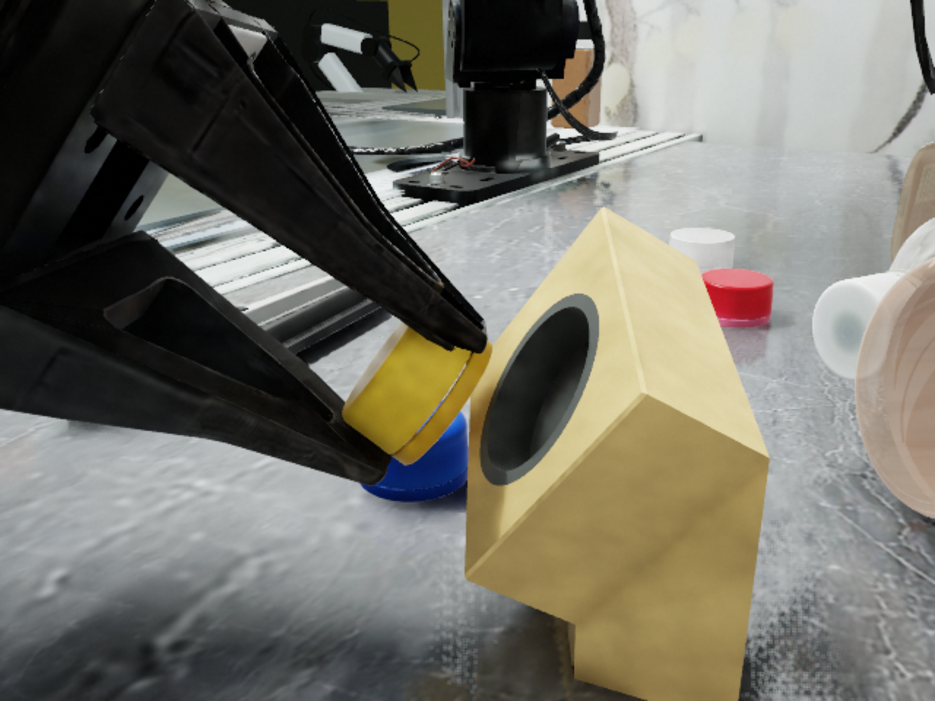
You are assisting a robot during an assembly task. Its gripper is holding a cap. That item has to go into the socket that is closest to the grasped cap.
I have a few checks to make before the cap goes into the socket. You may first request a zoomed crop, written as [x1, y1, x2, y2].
[230, 250, 560, 580]
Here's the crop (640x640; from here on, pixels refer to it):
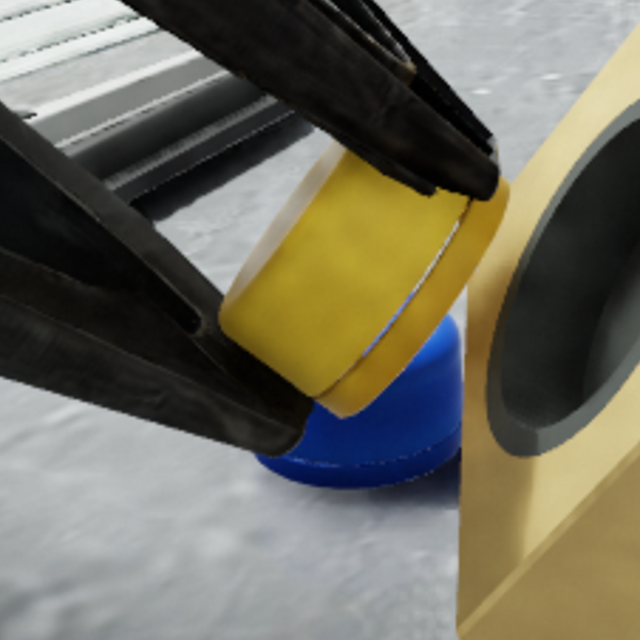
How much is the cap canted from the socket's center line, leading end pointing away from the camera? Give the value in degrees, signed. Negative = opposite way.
-7
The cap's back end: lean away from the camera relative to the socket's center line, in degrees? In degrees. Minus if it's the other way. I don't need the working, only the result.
+7
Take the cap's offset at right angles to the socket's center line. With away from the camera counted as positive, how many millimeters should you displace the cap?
-18 mm
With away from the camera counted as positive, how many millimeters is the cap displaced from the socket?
18 mm
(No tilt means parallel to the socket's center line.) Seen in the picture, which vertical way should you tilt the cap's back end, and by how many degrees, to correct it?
Down, 10°
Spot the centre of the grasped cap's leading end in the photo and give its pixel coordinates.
[424, 298]
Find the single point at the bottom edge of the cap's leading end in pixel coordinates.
[339, 416]
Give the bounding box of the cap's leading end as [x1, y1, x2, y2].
[339, 181, 512, 419]
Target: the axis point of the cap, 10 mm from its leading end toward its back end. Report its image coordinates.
[347, 243]
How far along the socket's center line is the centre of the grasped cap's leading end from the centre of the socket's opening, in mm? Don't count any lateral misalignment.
8 mm
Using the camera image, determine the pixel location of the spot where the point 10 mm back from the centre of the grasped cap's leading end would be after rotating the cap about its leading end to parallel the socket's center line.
[340, 258]
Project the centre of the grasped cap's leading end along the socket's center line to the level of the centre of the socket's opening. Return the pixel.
[488, 329]
